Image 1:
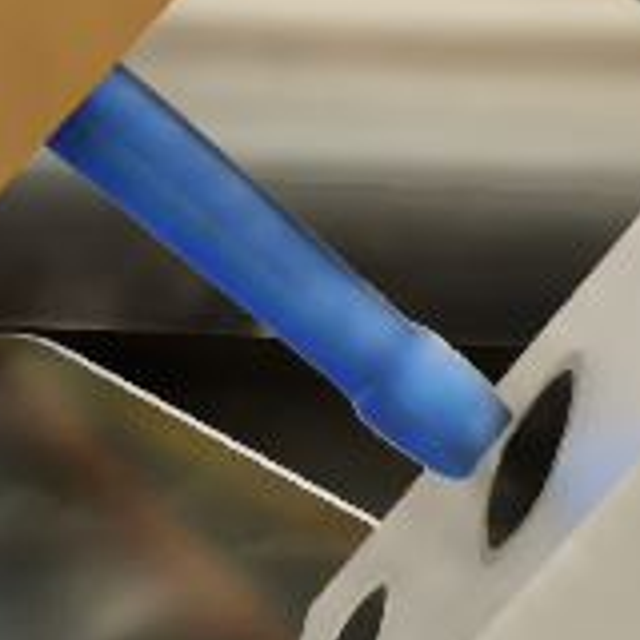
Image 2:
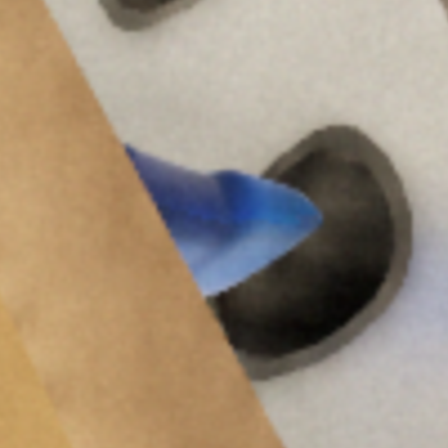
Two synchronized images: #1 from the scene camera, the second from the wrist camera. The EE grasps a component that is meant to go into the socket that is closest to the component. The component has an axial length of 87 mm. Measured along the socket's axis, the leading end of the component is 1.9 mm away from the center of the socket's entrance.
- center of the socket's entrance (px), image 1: (526, 462)
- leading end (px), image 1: (495, 455)
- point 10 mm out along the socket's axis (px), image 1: (380, 384)
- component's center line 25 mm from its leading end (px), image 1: (167, 182)
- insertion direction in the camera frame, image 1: [0.85, 0.45, 0.28]
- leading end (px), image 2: (269, 248)
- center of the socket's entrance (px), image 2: (299, 256)
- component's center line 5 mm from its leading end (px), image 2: (219, 238)
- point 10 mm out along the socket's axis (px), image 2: (167, 229)
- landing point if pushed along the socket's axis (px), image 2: (293, 253)
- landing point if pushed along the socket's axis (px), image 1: (522, 469)
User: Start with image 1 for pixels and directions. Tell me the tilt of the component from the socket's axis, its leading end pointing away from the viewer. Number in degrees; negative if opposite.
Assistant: -1.8
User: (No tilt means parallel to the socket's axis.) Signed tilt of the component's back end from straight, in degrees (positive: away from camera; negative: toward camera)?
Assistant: +1.8°
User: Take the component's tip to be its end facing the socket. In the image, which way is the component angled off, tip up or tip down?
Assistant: Tip down
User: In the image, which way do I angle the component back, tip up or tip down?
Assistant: Tip up
